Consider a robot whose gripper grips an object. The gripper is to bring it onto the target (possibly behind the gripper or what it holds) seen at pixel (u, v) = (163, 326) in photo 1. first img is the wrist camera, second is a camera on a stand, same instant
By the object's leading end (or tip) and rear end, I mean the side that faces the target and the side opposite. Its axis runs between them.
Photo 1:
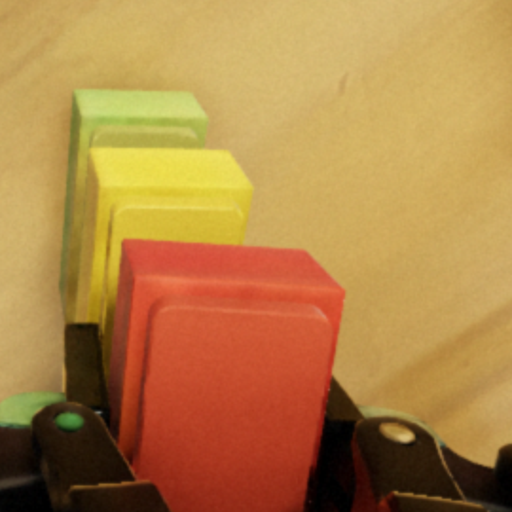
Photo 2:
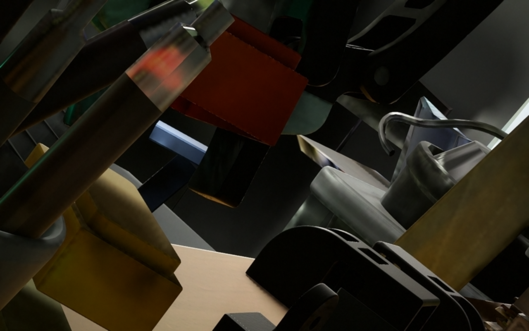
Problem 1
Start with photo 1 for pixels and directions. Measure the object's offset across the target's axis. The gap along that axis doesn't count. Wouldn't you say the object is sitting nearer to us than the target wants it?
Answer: Yes
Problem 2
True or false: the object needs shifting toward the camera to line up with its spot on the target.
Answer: False
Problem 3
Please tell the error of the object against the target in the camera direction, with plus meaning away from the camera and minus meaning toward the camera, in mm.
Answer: -3.1 mm
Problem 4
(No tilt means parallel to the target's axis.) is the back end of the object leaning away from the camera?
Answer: no
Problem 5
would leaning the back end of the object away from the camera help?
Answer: yes
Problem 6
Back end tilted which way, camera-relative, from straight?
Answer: Toward the camera.
